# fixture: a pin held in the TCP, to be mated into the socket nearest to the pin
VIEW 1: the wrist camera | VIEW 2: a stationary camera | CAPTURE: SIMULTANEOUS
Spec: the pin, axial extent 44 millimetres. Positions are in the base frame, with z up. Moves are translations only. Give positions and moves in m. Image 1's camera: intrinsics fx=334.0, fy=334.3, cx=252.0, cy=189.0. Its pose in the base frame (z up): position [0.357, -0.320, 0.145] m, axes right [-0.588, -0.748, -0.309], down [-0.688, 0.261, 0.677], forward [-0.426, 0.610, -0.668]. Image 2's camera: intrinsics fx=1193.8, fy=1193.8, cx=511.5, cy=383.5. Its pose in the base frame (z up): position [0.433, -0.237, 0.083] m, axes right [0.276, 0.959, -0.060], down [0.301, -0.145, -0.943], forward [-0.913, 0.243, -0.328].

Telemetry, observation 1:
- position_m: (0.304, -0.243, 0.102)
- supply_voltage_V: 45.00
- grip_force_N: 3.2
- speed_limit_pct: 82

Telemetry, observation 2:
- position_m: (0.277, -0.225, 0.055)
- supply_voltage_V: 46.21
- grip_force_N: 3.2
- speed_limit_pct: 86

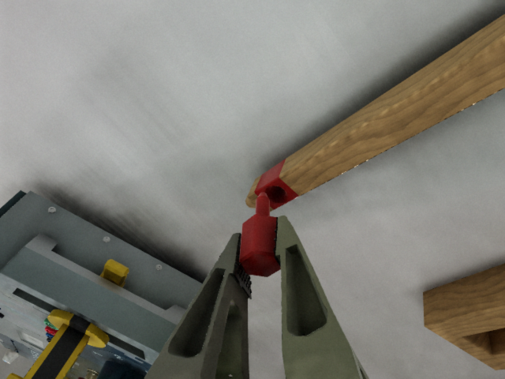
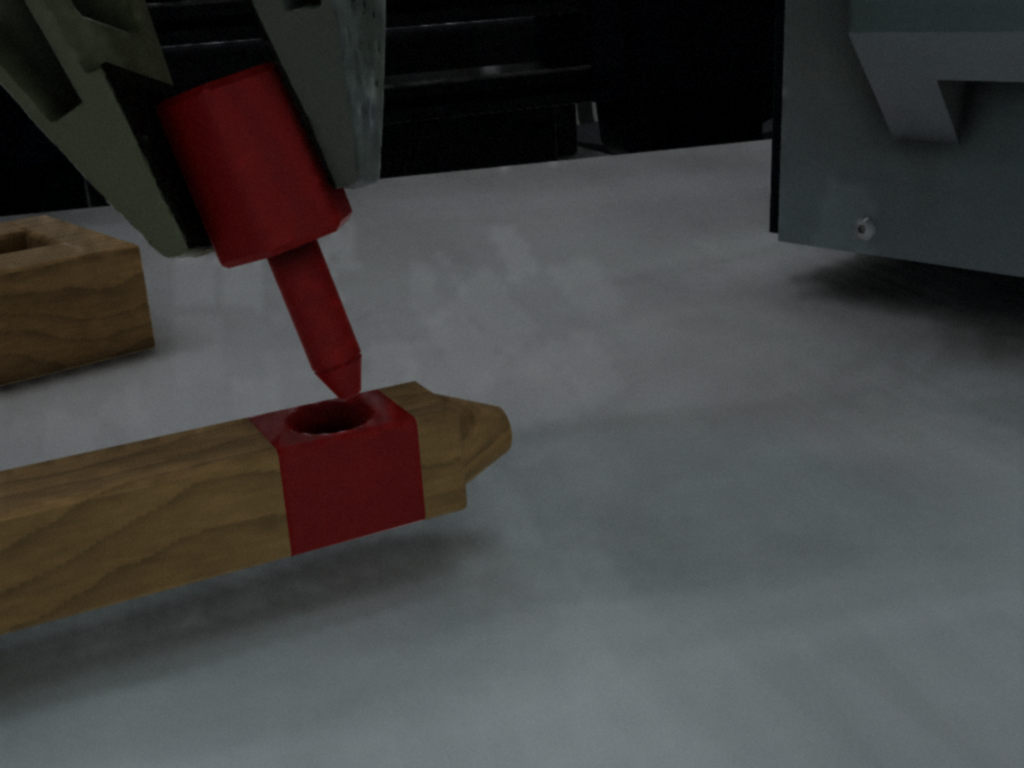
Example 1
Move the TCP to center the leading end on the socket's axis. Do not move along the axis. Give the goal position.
(0.271, -0.228, 0.055)
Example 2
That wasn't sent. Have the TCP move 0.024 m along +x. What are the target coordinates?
(0.301, -0.225, 0.055)
